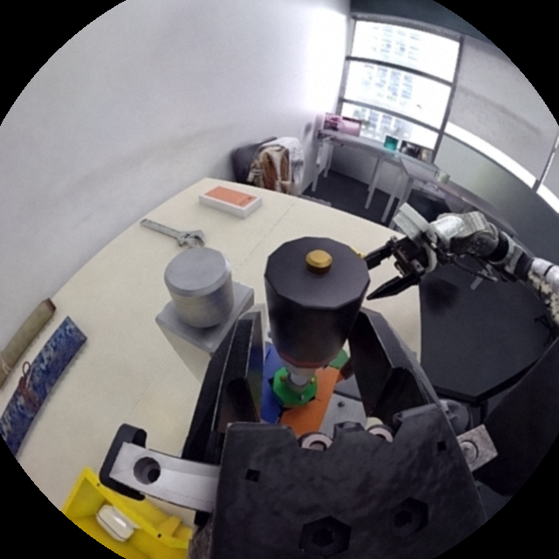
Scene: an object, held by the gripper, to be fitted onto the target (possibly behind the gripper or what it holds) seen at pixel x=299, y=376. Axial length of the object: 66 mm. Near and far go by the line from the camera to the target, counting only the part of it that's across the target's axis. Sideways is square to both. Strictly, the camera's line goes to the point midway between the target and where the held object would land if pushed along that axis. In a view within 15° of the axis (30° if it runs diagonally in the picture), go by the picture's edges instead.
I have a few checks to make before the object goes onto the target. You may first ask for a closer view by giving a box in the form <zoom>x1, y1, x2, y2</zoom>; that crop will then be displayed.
<zoom>240, 280, 360, 400</zoom>
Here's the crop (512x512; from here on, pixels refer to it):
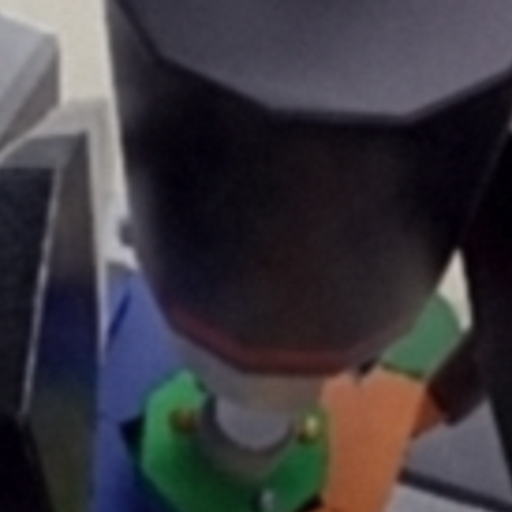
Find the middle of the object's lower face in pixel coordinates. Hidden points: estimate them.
[281, 303]
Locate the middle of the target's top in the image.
[253, 411]
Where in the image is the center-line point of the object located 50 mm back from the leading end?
[320, 43]
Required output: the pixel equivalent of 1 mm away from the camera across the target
6.4
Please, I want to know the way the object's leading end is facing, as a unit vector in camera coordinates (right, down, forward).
[0.03, 0.70, 0.72]
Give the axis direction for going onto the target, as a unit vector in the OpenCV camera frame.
[-0.09, 0.68, 0.73]
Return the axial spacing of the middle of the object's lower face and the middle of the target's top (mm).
23.4 mm
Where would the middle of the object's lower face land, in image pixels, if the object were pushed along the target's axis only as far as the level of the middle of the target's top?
[250, 367]
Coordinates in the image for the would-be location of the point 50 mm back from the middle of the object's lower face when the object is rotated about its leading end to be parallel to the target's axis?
[391, 54]
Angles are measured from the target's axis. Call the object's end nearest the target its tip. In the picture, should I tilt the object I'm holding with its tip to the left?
Yes
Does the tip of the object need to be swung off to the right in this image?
No.
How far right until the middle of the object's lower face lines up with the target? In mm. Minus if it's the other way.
3.4
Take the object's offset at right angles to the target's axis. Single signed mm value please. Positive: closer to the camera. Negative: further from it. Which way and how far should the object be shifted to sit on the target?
6.1
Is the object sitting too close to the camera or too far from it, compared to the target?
Too far
